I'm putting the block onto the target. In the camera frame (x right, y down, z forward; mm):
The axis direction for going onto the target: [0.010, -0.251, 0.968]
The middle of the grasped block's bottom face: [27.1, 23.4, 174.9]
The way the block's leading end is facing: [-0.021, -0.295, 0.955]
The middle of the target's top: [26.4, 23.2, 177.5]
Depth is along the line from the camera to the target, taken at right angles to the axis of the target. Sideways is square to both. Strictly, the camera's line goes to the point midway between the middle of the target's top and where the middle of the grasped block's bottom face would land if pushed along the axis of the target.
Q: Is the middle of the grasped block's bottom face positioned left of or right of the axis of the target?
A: Right
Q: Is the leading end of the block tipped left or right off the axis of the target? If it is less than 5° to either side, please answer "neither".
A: neither
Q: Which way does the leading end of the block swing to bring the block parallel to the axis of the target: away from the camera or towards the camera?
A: Away
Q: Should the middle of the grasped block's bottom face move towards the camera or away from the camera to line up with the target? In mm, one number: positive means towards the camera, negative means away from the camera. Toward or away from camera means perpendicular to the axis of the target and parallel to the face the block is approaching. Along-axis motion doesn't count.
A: -0.2
